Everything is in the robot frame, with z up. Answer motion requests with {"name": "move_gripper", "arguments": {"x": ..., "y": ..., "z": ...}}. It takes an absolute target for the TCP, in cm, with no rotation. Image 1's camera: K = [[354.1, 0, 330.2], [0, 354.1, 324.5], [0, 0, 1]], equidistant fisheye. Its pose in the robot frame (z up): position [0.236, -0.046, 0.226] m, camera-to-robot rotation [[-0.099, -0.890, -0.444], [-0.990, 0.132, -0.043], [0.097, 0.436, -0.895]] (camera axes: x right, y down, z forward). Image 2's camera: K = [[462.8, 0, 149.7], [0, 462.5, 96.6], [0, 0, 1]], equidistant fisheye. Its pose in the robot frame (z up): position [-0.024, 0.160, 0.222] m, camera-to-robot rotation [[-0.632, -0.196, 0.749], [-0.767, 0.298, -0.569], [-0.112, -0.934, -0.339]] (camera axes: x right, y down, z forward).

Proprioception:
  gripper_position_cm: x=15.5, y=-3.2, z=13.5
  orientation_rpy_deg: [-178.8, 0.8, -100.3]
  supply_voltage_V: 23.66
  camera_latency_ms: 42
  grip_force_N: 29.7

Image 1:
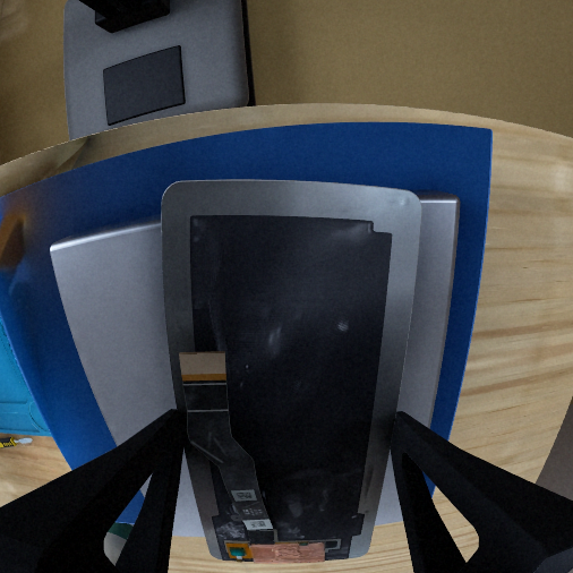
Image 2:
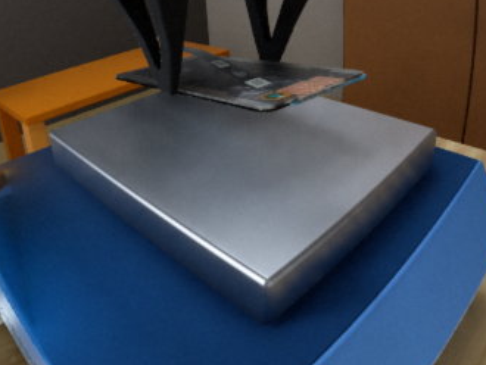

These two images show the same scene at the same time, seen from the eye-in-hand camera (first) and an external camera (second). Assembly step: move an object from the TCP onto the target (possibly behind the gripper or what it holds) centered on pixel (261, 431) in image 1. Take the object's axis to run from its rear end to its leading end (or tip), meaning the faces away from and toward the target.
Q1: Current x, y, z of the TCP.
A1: x=15.5, y=-3.2, z=13.5

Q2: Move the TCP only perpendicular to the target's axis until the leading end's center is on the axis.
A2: {"name": "move_gripper", "arguments": {"x": 13.4, "y": -1.7, "z": 13.5}}
